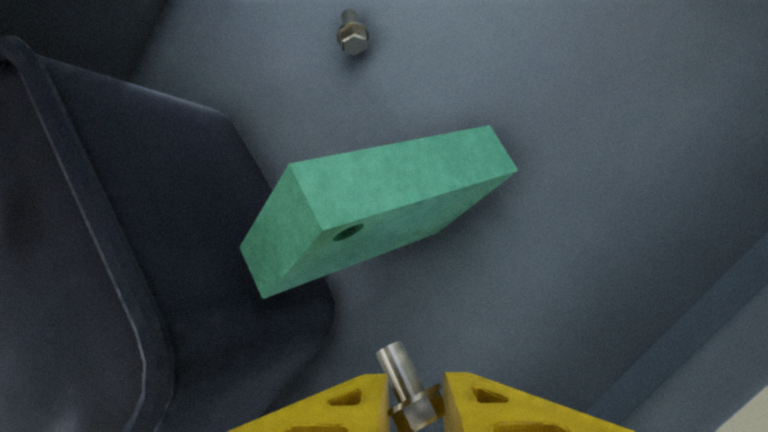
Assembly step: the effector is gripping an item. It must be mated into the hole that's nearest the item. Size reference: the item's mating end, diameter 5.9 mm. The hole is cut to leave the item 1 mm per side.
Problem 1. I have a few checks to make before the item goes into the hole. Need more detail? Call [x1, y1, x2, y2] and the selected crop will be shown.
[230, 130, 500, 400]
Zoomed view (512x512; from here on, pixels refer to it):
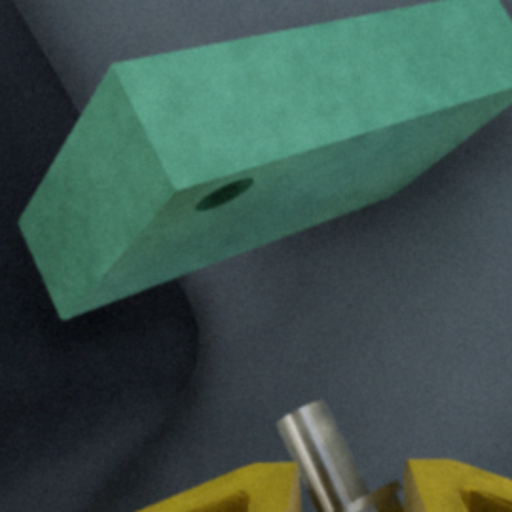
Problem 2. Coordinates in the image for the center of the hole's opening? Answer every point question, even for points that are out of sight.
(224, 194)
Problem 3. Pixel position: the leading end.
(300, 412)
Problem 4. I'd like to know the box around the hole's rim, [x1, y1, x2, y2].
[194, 178, 253, 211]
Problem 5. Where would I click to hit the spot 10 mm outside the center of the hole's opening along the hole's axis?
(261, 267)
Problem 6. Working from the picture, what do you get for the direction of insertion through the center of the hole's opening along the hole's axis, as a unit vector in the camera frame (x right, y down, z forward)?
[-0.46, -0.86, 0.23]
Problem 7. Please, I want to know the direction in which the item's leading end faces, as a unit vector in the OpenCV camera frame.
[-0.44, -0.82, 0.36]
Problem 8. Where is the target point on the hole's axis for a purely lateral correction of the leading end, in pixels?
(328, 396)
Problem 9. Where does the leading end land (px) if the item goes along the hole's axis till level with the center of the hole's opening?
(195, 202)
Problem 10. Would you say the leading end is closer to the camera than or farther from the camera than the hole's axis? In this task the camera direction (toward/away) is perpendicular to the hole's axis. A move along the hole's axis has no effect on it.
Closer
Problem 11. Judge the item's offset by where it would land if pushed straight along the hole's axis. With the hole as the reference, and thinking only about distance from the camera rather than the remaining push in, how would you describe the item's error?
Closer to the camera than the target
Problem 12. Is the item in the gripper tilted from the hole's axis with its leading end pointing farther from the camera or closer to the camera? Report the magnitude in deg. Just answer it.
8° farther
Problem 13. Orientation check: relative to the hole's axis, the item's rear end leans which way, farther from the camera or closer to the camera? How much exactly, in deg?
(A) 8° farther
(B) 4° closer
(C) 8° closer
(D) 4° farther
C
